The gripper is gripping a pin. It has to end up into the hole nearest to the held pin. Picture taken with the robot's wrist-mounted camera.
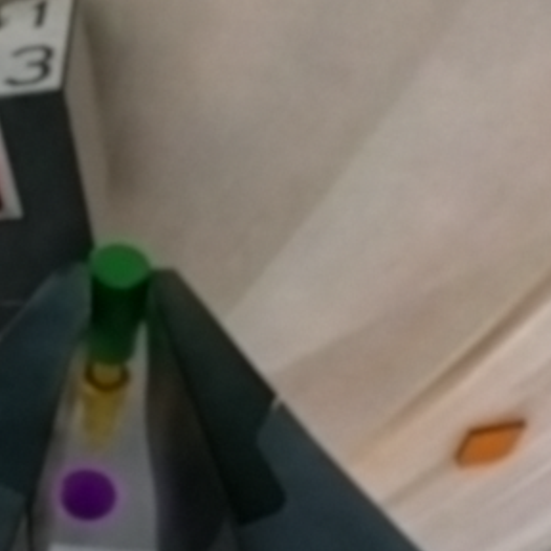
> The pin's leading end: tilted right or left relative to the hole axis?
right

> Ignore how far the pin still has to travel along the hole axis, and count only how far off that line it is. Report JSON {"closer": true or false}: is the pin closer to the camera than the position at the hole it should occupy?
{"closer": false}

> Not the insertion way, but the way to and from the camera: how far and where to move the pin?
1.8 mm closer to the camera
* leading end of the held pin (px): [95, 451]
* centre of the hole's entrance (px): [87, 494]
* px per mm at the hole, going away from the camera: 3.8
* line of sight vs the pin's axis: 30°
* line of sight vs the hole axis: 26°
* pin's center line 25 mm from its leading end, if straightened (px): [113, 385]
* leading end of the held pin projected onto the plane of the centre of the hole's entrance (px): [85, 487]
